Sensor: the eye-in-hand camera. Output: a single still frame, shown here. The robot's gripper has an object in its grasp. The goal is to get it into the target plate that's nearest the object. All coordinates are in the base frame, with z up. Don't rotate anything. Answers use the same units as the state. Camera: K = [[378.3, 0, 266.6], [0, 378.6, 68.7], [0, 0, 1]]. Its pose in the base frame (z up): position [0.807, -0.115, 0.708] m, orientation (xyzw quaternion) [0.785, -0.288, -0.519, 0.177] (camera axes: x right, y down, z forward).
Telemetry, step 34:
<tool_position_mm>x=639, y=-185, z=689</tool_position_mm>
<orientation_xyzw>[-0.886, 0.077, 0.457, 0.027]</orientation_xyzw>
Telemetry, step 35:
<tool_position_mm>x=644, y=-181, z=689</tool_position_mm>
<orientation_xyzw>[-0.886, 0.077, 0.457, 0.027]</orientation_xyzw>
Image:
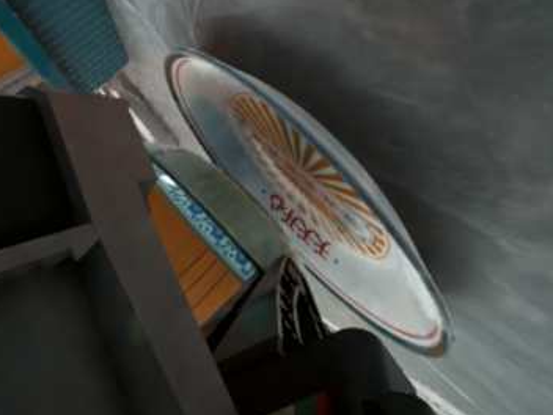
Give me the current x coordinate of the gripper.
644 mm
